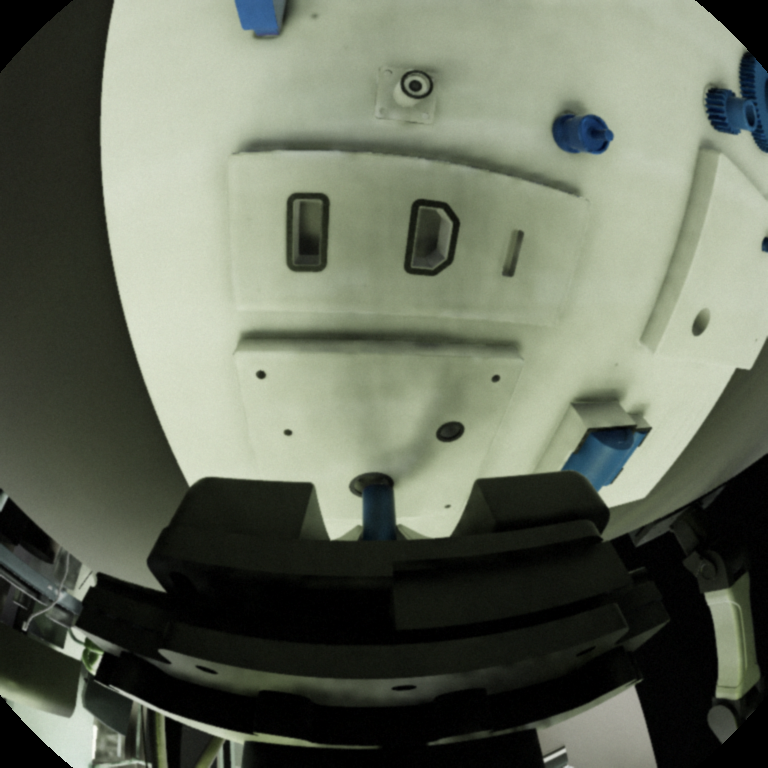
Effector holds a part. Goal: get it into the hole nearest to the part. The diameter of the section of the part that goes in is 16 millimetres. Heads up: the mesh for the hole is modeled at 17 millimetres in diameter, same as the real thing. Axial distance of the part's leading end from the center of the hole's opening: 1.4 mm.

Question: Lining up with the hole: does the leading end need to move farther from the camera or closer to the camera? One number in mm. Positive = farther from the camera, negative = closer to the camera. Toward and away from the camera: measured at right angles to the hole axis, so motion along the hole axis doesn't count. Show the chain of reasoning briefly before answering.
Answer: Leading end at [378, 491], hole at [371, 486]
Gap along the axis ≈ 1.4 mm
Pushed straight in, it lands at [378, 489]
Its miss has a component of 4.1 px farther from the camera
Scale that way ≈ 1.14 px/mm
Offset = 4.1 / 1.14 = 3.6 mm
Final answer: -3.6

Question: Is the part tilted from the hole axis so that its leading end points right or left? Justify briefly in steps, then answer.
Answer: Leading end at [378, 491]
20 mm back along its center line: [379, 526]
If it were straight, that would be at [382, 526]
The difference has a component of 3.2 px left
At about 2.15 px/mm, that's 3.2 / 2.15 = 1.5 mm
Its back end leans asin(1.5 / 20) = 4° that way, so its leading end points right
Final answer: right

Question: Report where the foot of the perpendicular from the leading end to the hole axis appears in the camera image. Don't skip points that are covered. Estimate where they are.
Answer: [371, 488]

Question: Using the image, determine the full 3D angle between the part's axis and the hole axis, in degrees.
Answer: 4°
